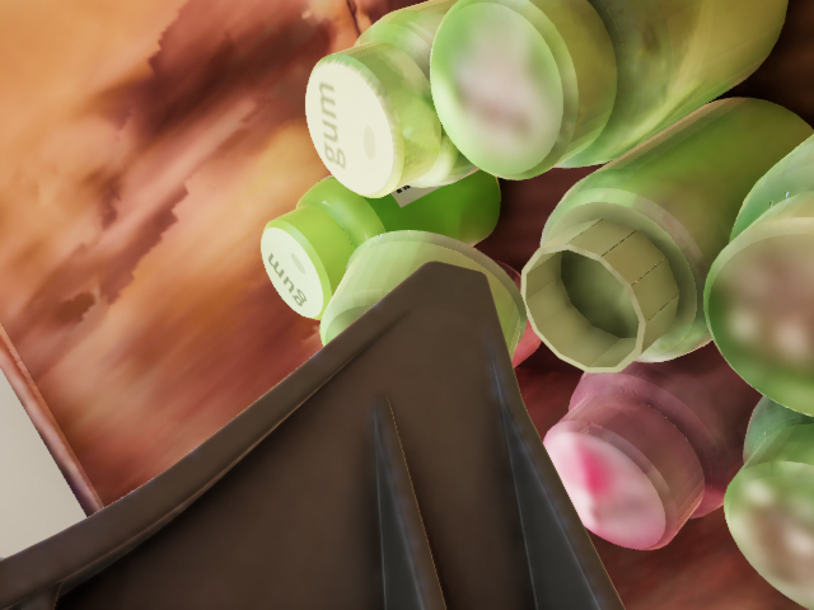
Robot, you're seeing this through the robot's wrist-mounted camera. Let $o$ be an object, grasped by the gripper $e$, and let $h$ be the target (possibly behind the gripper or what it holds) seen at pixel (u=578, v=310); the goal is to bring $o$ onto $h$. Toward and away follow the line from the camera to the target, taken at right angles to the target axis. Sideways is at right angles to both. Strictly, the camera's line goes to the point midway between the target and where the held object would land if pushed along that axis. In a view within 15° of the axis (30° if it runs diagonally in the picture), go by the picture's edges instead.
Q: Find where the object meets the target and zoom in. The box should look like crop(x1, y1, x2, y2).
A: crop(330, 0, 790, 460)
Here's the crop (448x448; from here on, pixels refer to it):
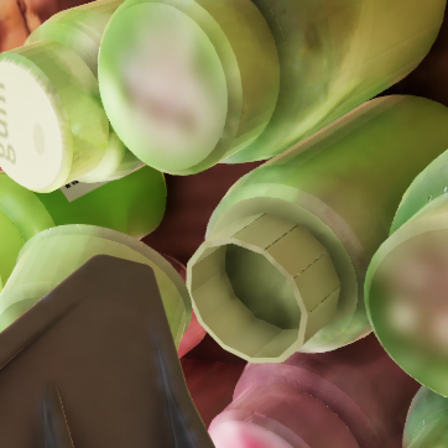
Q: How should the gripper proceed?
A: Swing the object's tail end 26.3° up in the image and 8.2° farther from the camera, pivoting on its leading end. Shift the object 19 mm down in the image and 6 mm closer to the camera. Then guide it straight on.
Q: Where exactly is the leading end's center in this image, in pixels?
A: [100, 295]
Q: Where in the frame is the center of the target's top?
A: [242, 302]
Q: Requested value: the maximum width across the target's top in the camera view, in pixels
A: 143 px
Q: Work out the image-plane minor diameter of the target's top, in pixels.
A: 100 px
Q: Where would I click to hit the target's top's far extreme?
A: [202, 327]
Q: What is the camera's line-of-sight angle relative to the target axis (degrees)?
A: 45.7°
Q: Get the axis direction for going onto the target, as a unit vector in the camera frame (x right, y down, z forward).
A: [0.71, -0.45, 0.55]
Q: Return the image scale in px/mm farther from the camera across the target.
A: 3.2
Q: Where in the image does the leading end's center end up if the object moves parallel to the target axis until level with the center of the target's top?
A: [177, 245]
